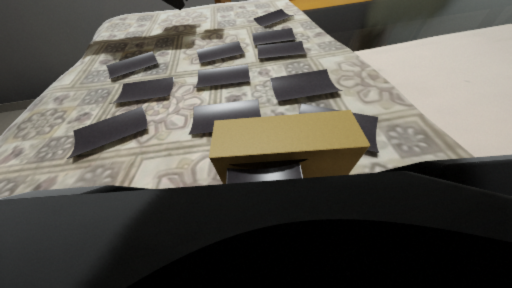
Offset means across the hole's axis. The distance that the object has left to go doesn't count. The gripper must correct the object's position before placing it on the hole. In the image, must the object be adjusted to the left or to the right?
To the right
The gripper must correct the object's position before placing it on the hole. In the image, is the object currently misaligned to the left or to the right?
To the left
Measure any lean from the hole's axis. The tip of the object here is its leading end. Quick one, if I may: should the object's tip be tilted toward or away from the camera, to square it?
Away
